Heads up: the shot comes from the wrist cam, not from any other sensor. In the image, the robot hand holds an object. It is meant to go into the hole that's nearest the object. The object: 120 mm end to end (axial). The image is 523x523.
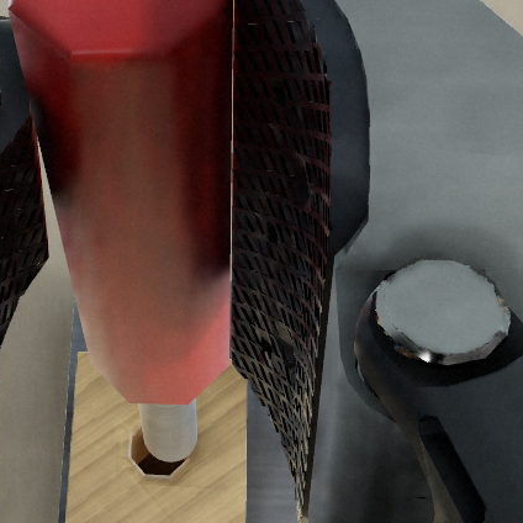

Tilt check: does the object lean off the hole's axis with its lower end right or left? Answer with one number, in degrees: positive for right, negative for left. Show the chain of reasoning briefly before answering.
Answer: Lower end at (170, 436)
50 mm back along its center line: (157, 309)
If it were straight, that would be at (161, 355)
The difference has a component of 3.4 px left
At about 8.05 px/mm, that's 3.4 / 8.05 = 0.4 mm
Its top leans asin(0.4 / 50) = 0° that way
So: 0
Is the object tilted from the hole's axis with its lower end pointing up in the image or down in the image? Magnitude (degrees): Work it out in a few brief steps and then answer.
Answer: Lower end at (170, 436)
50 mm back along its center line: (157, 309)
If it were straight, that would be at (161, 355)
The difference has a component of 46.7 px up in the image
At about 7.94 px/mm, that's 46.7 / 7.94 = 5.9 mm
Its top leans asin(5.9 / 50) = 7° that way, so its lower end points down in the image
So: 7° down
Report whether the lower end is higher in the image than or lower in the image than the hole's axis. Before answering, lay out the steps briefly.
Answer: Lower end at (170, 436), hole at (158, 442)
Gap along the axis ≈ 17.8 mm
Pushed straight in, it lands at (172, 456)
Its miss has a component of 14.4 px down in the image
Scale that way ≈ 6.05 px/mm
Offset = 14.4 / 6.05 = 2.4 mm
So: lower
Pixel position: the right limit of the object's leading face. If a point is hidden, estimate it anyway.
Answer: (197, 435)
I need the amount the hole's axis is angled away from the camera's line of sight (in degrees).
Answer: 11
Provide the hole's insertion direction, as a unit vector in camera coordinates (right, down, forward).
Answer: [0.09, 0.47, 0.88]
